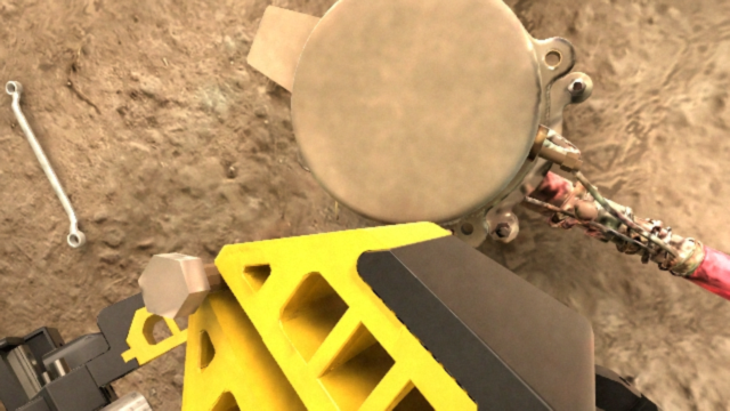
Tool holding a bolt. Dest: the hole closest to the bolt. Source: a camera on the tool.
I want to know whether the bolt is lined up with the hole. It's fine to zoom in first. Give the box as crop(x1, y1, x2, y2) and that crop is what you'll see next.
crop(400, 160, 520, 280)
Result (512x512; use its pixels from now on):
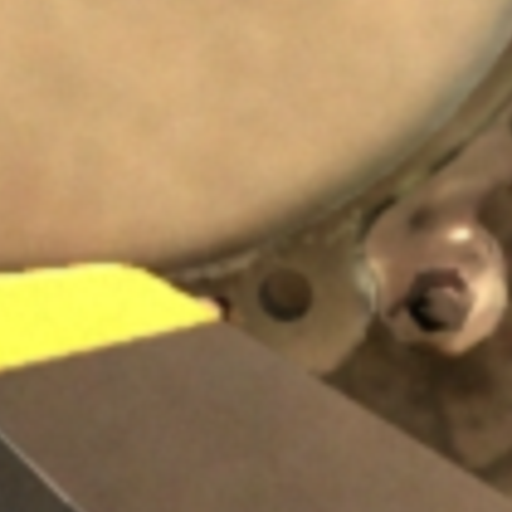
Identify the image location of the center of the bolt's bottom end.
(218, 321)
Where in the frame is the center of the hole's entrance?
(285, 295)
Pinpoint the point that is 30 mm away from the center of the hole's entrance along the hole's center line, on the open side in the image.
(258, 337)
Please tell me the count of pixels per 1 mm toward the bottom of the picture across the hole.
8.9
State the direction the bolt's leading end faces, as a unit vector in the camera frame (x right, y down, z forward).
[0.40, 0.01, 0.92]
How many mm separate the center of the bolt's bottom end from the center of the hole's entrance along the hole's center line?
Hard to tell from nearly end-on: roughly 0 to 19 mm. A side view would settle it.
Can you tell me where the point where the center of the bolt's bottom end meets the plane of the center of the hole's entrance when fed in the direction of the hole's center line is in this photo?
(222, 316)
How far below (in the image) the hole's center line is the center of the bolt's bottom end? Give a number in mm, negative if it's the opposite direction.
+2.6
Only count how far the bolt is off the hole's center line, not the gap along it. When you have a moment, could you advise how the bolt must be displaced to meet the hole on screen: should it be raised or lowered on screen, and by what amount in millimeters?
Raised, 2.6 mm
